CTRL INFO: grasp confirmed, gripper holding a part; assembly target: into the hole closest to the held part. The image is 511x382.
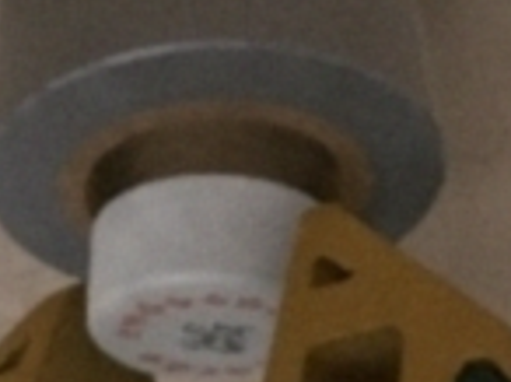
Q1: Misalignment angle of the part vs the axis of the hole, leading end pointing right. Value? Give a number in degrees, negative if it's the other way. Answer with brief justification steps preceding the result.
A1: Leading end at [217, 241]
10 mm back along its center line: [215, 316]
If it were straight, that would be at [221, 315]
The difference has a component of 6.3 px left
At about 8.52 px/mm, that's 6.3 / 8.52 = 0.7 mm
Its tail end leans asin(0.7 / 10) = 4° that way, so its leading end points right
=> 4
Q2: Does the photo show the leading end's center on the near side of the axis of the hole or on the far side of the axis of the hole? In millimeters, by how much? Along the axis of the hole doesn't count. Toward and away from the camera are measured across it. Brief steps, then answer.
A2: Leading end at [217, 241], hole at [215, 195]
Gap along the axis ≈ 8.9 mm
Pushed straight in, it lands at [214, 180]
Its miss has a component of 15.2 px to the near side
Scale that way ≈ 4.23 px/mm
Offset = 15.2 / 4.23 = 3.6 mm
=> 3.6 mm to the near side
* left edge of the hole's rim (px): [84, 202]
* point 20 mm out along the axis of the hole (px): [223, 337]
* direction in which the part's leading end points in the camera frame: [0.00, -0.85, 0.52]
